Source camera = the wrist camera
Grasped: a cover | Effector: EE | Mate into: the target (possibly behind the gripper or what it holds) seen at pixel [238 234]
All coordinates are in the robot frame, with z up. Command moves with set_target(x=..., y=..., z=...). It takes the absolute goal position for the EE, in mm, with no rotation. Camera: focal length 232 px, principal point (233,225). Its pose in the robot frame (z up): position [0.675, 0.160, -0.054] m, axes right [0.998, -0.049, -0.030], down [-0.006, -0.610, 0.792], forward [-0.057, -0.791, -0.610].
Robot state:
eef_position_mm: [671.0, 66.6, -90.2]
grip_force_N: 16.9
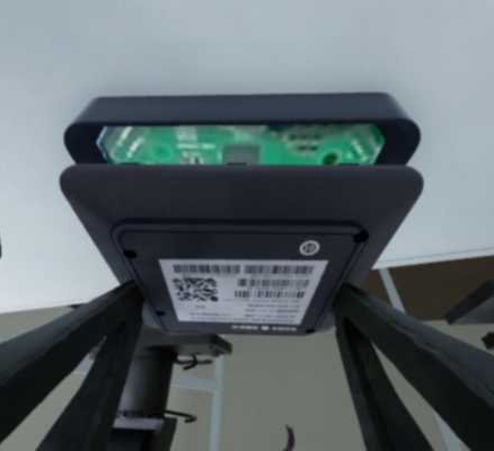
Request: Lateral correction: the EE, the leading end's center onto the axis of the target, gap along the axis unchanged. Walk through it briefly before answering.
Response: Now at [671.0, 66.6, -90.2]
Move by [0.3, 5.2, 0.0]
x: 671.0 + 0.3 = 671.3
y: 66.6 + 5.2 = 71.8
z: -90.2 + 0.0 = -90.2
Final answer: set_target(x=671.3, y=71.8, z=-90.2)
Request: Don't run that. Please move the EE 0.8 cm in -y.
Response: set_target(x=671.0, y=58.6, z=-90.2)
